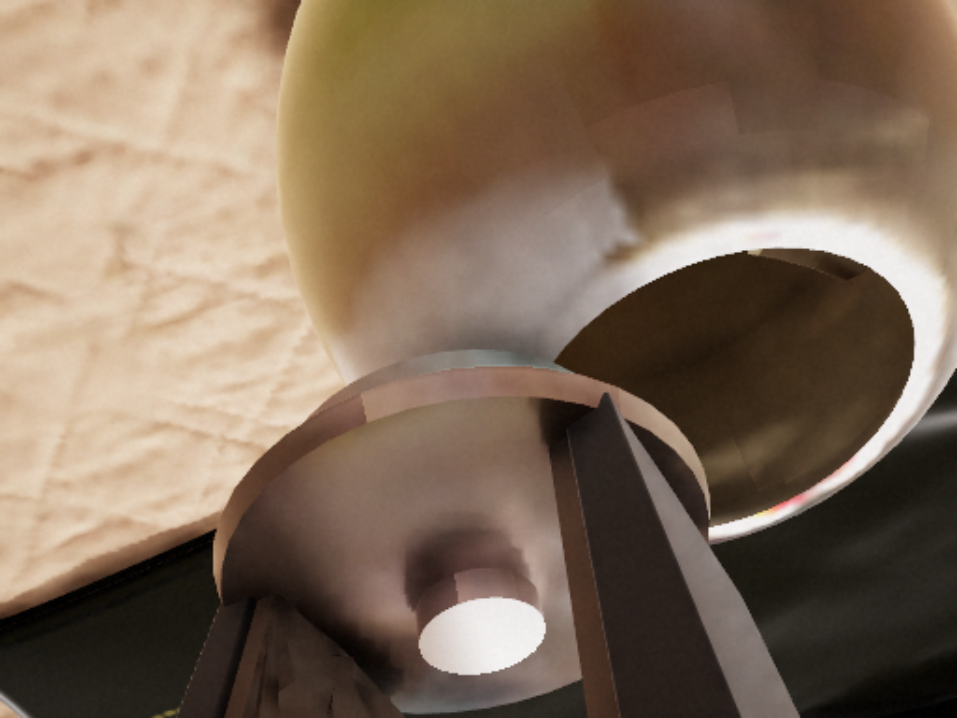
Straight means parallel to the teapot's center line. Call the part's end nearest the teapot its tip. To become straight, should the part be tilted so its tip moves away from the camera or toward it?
It should be tilted so its tip moves toward the camera.
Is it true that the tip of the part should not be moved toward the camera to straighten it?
No
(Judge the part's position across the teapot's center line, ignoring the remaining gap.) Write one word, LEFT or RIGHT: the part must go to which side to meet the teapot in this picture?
RIGHT
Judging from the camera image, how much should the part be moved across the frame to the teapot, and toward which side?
27 mm toward the right
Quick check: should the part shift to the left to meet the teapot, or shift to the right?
It should shift to the right.
